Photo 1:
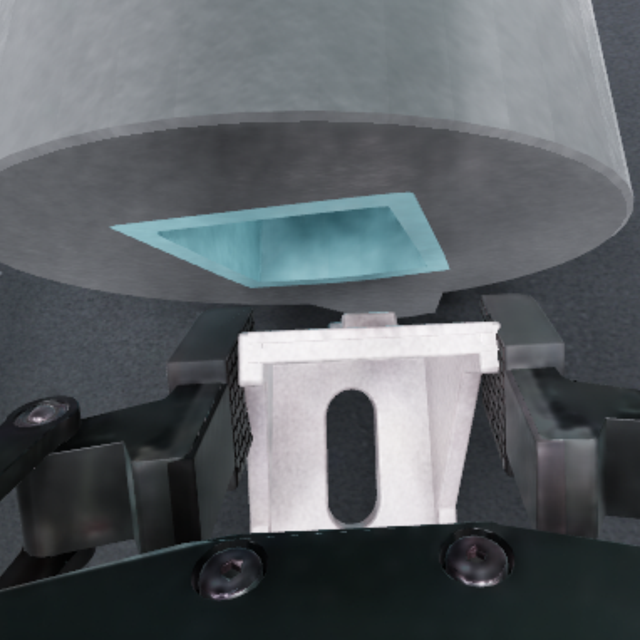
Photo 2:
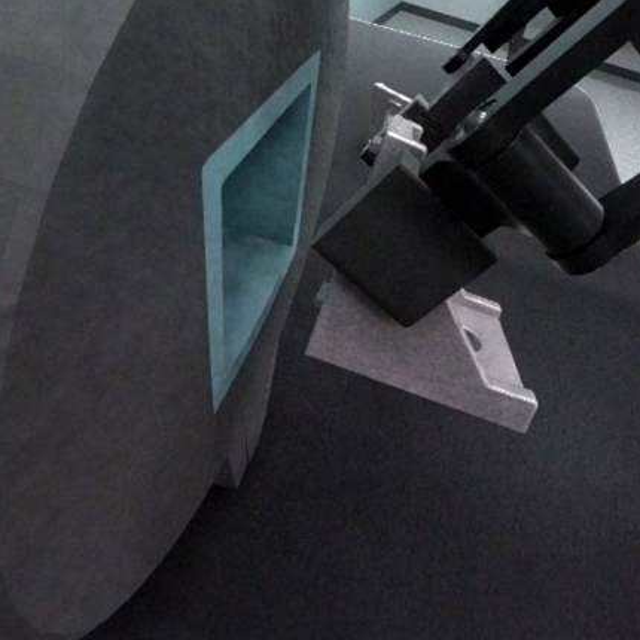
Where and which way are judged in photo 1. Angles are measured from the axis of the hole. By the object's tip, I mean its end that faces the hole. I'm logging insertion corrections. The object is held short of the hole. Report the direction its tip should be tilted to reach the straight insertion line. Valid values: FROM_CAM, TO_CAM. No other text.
FROM_CAM

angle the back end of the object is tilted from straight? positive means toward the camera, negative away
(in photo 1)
-6°

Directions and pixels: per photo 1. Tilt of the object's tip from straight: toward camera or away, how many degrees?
Toward, 6°

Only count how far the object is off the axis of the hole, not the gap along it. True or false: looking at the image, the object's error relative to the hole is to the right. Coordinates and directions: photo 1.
True

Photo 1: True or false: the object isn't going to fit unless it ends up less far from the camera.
False

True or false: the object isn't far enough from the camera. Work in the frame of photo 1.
True

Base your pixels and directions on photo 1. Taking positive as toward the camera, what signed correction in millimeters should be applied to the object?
-2 mm
